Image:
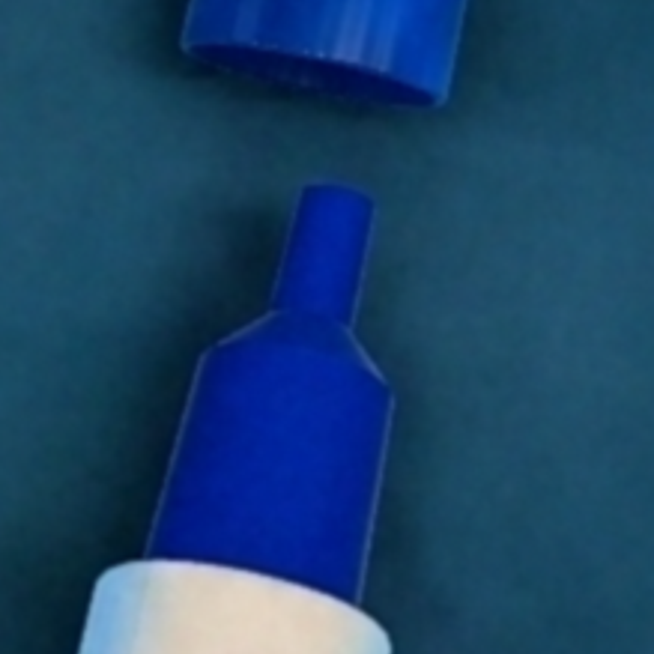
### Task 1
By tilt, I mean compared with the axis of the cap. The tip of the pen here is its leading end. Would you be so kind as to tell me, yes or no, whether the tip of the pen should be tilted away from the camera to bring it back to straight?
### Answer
No

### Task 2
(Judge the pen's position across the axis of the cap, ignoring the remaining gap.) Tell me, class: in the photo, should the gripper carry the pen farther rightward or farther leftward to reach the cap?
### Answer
It should carry it farther leftward.

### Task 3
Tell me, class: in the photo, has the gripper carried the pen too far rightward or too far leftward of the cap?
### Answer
It has carried it too far rightward.

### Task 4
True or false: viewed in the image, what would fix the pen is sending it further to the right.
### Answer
False

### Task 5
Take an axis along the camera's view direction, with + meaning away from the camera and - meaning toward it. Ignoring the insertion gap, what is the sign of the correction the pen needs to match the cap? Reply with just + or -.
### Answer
+

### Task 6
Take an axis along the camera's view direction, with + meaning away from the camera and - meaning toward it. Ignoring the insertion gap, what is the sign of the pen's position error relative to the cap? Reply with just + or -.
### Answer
-
